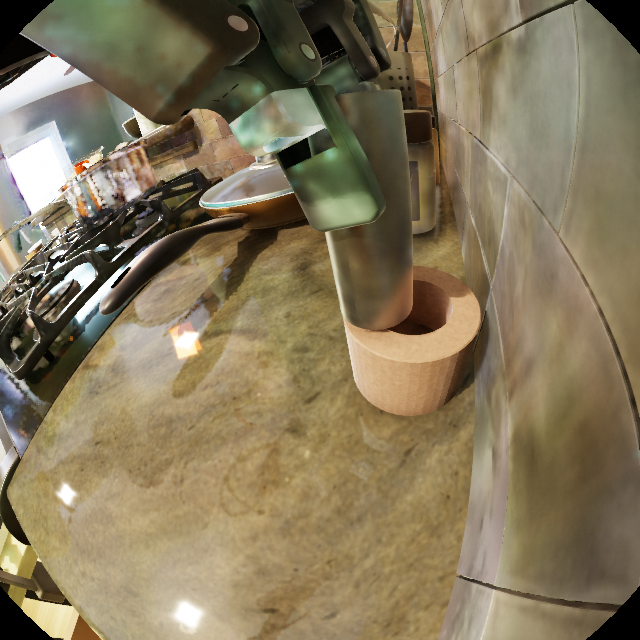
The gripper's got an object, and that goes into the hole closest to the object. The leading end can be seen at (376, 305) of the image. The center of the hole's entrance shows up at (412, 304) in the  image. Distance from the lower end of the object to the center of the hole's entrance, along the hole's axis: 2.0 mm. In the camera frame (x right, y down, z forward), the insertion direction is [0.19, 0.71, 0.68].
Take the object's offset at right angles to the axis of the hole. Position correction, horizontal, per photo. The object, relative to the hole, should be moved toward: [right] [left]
Right
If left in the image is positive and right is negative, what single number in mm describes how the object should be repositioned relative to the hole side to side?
-14.6 mm
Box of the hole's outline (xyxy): [371, 279, 452, 335]
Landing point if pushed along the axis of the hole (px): (376, 308)
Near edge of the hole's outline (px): (414, 335)
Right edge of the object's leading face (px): (412, 304)
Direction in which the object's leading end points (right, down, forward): [0.19, 0.72, 0.67]
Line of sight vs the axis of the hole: 48°
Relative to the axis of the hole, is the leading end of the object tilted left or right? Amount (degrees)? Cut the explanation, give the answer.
0°
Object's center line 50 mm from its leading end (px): (362, 182)
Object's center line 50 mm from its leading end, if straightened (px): (363, 183)
